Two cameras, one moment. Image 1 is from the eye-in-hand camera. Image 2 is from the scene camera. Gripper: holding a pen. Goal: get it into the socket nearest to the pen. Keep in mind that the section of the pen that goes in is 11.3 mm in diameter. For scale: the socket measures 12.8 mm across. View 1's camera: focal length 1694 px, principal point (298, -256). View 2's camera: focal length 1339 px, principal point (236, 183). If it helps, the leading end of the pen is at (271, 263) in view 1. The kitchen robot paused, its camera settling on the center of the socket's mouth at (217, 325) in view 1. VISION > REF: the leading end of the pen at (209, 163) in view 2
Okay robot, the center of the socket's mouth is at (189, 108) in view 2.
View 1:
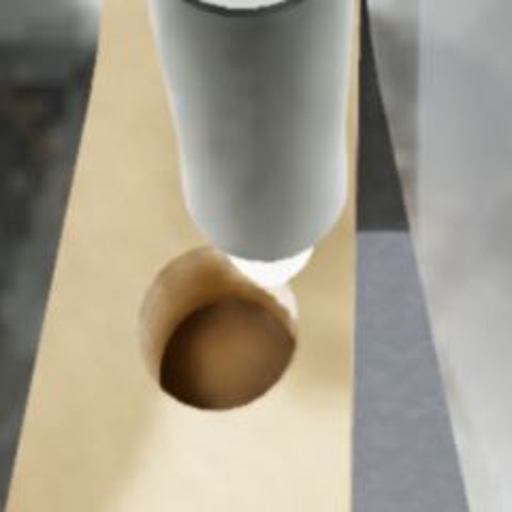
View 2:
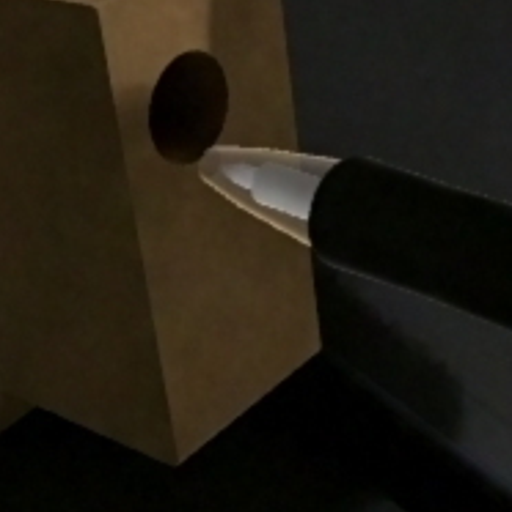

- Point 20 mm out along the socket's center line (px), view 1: (201, 266)
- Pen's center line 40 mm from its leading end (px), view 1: (253, 46)
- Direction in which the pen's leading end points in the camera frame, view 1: [0.01, 0.57, 0.82]
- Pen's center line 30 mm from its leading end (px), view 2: (453, 246)
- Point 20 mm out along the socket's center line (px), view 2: (336, 140)
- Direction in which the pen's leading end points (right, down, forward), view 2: [-0.77, -0.27, 0.58]
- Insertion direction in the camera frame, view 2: [-0.76, -0.20, 0.62]
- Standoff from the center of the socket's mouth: 6 mm
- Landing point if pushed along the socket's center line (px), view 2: (167, 153)
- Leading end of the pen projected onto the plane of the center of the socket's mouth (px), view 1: (274, 281)
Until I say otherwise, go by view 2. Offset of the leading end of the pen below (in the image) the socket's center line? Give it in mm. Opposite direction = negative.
5
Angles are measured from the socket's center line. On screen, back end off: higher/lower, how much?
Lower, 4°
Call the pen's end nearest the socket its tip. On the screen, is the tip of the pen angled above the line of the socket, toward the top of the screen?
Yes
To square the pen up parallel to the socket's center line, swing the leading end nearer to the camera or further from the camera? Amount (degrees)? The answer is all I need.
Further, 2 degrees
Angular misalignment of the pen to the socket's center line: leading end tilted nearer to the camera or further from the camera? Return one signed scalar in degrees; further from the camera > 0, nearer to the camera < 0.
-2
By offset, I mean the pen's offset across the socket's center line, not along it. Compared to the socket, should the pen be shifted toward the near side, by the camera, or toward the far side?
Toward the far side, 2 mm.
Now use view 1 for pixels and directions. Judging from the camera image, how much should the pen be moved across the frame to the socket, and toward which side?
4 mm toward the left
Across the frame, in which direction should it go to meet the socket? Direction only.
left
